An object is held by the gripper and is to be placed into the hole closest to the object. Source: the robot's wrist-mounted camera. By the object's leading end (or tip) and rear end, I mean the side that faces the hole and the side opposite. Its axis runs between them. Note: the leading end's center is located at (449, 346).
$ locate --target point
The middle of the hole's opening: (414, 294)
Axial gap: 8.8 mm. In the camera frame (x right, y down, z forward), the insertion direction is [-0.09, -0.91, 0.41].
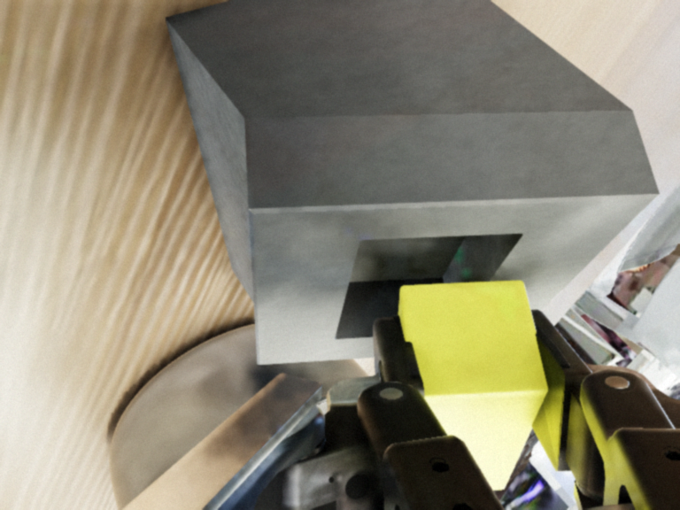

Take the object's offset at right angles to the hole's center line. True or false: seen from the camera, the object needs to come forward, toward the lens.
True

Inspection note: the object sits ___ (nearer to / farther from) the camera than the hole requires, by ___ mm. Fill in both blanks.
Farther from, 19.6 mm

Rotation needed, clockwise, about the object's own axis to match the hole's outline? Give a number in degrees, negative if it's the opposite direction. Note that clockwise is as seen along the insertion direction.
+6

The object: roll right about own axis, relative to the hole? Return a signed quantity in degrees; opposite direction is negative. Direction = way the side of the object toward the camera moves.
-6

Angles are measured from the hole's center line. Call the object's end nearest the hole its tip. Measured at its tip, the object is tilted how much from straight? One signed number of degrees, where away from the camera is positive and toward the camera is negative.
+14°

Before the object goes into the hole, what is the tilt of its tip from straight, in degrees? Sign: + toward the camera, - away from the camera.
-14°
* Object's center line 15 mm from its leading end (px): (457, 397)
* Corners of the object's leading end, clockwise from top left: (399, 284), (523, 277), (488, 395), (391, 400)
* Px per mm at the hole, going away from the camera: 1.4
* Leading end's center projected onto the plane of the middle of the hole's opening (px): (444, 315)
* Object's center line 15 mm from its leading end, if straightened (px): (458, 402)
